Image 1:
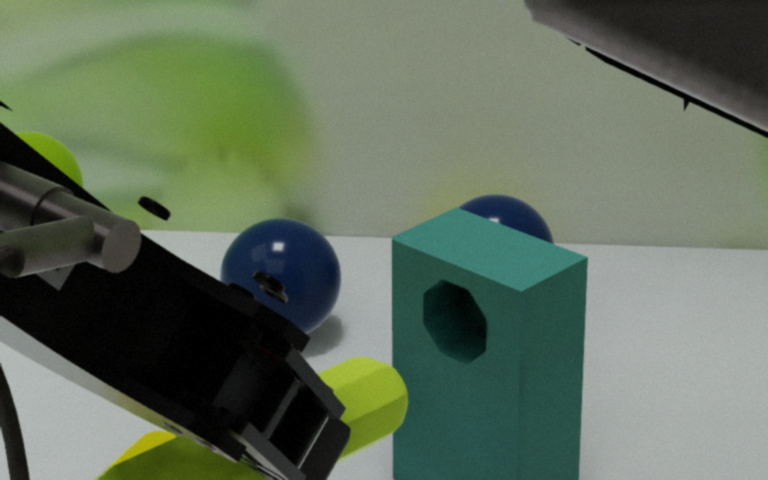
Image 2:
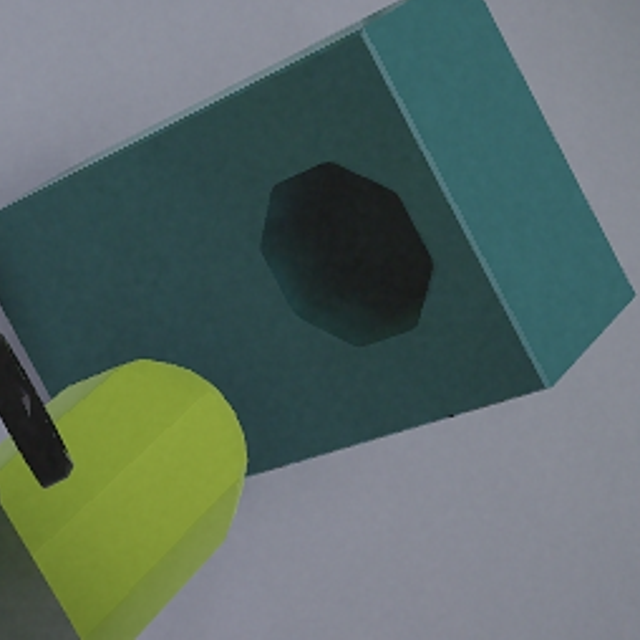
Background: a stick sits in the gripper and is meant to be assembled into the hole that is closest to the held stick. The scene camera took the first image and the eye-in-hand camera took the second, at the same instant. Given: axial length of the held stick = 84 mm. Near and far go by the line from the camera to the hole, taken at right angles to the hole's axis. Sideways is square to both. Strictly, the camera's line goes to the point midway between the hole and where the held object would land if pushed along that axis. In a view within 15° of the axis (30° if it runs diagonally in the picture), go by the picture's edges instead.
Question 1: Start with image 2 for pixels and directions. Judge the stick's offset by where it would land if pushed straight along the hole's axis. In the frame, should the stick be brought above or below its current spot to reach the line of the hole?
Above

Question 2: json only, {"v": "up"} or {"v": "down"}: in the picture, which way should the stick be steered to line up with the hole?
{"v": "up"}

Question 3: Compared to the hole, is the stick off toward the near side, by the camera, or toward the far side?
Toward the far side, 5.7 mm.

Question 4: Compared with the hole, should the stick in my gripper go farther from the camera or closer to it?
It should go closer to the camera.

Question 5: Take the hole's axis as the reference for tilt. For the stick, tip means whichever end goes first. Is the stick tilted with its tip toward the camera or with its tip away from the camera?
It's tilted 3° with its tip away from the camera.

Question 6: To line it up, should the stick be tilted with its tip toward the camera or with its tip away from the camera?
Tilt it 3° with its tip toward the camera.

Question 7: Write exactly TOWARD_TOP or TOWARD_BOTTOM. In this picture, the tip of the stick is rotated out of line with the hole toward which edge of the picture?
TOWARD_TOP

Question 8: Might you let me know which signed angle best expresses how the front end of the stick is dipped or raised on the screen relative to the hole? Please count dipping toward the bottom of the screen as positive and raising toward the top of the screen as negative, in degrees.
-3°
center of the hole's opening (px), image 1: (454, 322)
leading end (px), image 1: (385, 390)
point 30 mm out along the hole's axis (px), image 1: (364, 368)
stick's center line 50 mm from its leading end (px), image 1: (225, 467)
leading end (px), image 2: (181, 428)
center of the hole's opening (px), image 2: (343, 256)
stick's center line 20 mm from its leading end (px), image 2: (64, 540)
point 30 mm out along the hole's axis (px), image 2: (181, 383)
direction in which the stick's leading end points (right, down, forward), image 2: [0.49, -0.36, 0.79]
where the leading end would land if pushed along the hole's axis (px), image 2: (330, 306)
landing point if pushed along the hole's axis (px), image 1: (469, 346)

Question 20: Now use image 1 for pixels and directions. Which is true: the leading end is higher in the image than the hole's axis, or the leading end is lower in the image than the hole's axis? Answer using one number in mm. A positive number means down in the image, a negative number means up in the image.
6.6

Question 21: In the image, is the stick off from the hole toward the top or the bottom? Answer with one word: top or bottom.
bottom

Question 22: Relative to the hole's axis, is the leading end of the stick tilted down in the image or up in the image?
down

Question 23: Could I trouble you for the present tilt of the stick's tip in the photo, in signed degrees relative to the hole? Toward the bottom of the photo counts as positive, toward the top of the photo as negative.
+2°
